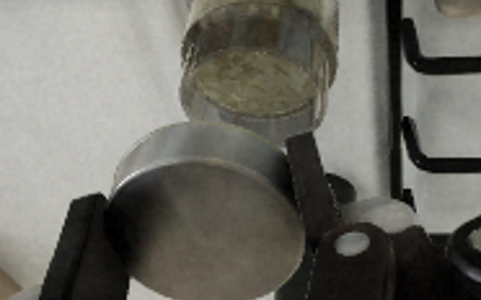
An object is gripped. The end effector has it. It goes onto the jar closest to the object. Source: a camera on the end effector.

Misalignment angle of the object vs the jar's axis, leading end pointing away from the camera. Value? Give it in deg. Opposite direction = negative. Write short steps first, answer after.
Leading end at (208, 199)
10 mm back along its center line: (203, 229)
If it were straight, that would be at (202, 235)
The difference has a component of 5.8 px towards the camera
At about 2.36 px/mm, that's 5.8 / 2.36 = 2.5 mm
Its tail end leans asin(2.5 / 10) = 14° that way, so its leading end points away from the camera
=> 14
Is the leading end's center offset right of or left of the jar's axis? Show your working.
Leading end at (208, 199), jar at (251, 103)
Gap along the axis ≈ 30.2 mm
Pushed straight on, it lands at (225, 107)
Its miss has a component of 25.2 px left
Scale that way ≈ 3.83 px/mm
Offset = 25.2 / 3.83 = 6.6 mm
=> Left
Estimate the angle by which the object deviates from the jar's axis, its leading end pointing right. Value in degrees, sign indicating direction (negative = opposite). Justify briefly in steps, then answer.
Leading end at (208, 199)
10 mm back along its center line: (203, 229)
If it were straight, that would be at (202, 235)
The difference has a component of 0.4 px right
At about 4.47 px/mm, that's 0.4 / 4.47 = 0.1 mm
Its tail end leans asin(0.1 / 10) = 1° that way, so its leading end points left
=> -1
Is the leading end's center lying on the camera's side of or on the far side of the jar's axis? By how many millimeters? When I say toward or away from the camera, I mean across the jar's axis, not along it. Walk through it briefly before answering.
Leading end at (208, 199), jar at (251, 103)
Gap along the axis ≈ 30.2 mm
Pushed straight on, it lands at (225, 107)
Its miss has a component of 7.5 px away from the camera
Scale that way ≈ 2.63 px/mm
Offset = 7.5 / 2.63 = 2.9 mm
=> Far side, 2.9 mm
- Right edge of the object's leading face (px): (305, 215)
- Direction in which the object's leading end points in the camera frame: [0.14, -0.60, 0.79]
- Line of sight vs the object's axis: 41°
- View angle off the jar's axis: 46°
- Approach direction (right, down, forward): [0.16, -0.77, 0.62]
